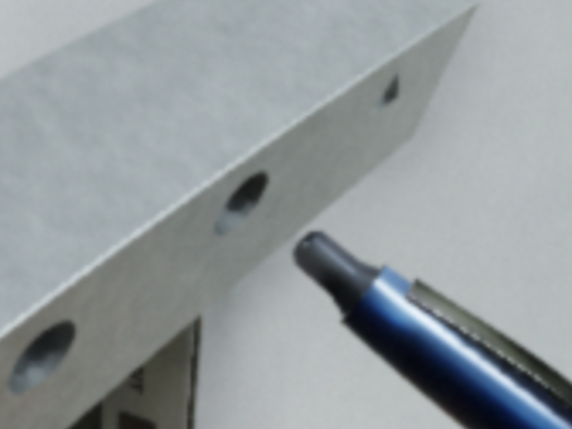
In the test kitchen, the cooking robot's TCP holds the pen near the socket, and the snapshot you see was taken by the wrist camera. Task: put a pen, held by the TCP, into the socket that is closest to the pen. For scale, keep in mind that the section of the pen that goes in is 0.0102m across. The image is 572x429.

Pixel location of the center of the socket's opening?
(241, 204)

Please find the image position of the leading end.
(299, 240)

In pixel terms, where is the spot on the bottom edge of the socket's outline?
(216, 235)

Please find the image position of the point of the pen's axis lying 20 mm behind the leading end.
(414, 334)

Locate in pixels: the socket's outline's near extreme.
(231, 195)

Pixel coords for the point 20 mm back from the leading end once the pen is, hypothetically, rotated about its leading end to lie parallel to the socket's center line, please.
(416, 332)

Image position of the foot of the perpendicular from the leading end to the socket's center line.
(308, 258)

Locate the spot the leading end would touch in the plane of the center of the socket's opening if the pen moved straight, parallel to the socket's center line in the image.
(228, 181)

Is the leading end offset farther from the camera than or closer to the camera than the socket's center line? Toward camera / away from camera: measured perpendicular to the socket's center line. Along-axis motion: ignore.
Closer

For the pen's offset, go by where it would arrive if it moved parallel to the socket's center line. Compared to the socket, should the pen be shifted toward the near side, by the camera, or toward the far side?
Toward the far side, 11.0 mm.

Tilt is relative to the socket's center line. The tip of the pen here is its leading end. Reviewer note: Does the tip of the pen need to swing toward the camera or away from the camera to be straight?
The tip needs to swing 13.2° away from the camera.

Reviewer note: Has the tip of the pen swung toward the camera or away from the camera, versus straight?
The tip has swung 13.2° toward the camera.
